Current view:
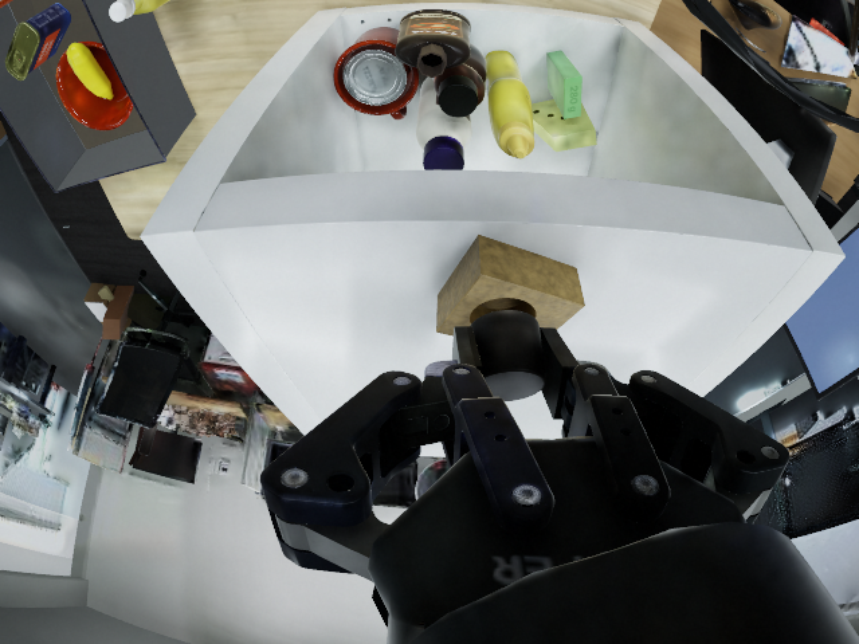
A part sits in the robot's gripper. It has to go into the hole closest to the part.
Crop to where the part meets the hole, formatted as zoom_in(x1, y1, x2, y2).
zoom_in(380, 180, 590, 390)
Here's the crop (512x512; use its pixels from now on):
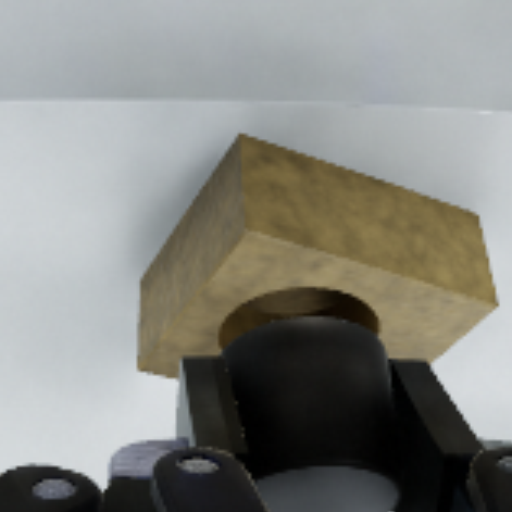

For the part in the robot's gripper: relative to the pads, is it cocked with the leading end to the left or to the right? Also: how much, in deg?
0°

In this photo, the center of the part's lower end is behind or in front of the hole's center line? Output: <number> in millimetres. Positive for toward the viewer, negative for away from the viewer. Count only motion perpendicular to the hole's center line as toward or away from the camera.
14.1

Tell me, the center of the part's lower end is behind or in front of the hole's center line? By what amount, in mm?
14.1 mm in front

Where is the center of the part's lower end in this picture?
(300, 366)

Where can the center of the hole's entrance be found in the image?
(299, 335)

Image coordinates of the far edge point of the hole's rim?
(302, 378)

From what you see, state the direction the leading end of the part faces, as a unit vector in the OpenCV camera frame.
[0.02, -0.83, 0.56]

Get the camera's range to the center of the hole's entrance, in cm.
19.5 cm

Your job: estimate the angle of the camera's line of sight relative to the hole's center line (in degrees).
57

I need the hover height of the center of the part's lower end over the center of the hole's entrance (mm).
15.5

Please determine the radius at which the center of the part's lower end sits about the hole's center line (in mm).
14.1
